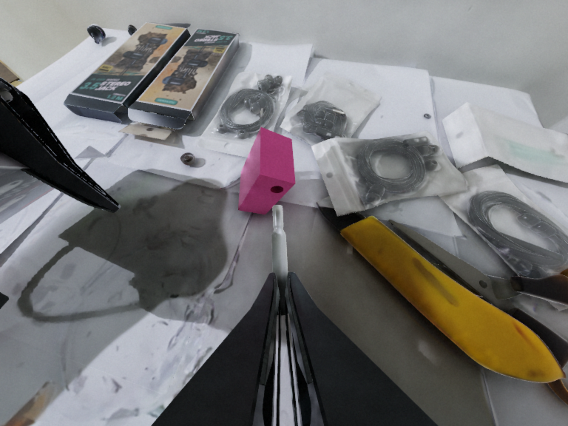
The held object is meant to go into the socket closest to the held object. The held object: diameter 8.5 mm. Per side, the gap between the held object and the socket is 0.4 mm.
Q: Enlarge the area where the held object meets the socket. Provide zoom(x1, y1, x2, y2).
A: zoom(230, 160, 350, 280)
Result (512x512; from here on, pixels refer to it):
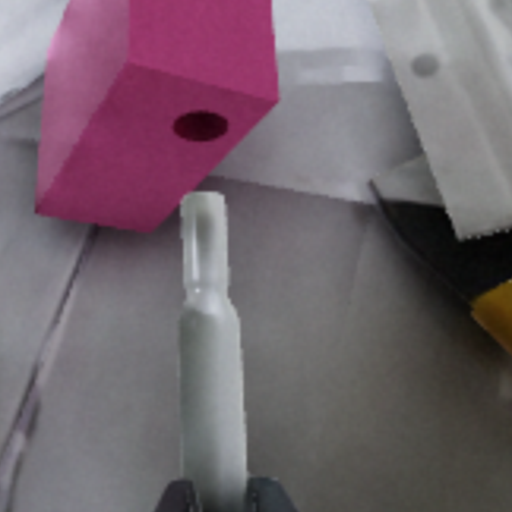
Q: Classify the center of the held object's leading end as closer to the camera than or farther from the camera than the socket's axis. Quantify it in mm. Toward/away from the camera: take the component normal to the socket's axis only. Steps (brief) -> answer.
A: Leading end at [202, 196], socket at [200, 126]
Gap along the axis ≈ 17.8 mm
Pushed straight in, it lands at [199, 94]
Its miss has a component of 32.7 px closer to the camera
Scale that way ≈ 3.49 px/mm
Offset = 32.7 / 3.49 = 9.4 mm
Answer: closer, 9.4 mm
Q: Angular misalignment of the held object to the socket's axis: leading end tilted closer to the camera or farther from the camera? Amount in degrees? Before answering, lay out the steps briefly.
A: If it were straight, the held object would be seen about 63° from end-on
It's seen about 73° from end-on
Its tail end leans 73 - 63 = 10° farther from the camera, so its leading end points closer to the camera
Answer: closer, 10°
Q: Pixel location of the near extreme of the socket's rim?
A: [200, 110]
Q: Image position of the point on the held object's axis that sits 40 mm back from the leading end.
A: [215, 487]
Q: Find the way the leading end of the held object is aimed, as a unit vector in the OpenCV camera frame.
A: [-0.05, -0.97, 0.25]
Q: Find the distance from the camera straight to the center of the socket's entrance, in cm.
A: 12.3 cm
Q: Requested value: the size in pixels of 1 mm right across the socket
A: 6.0
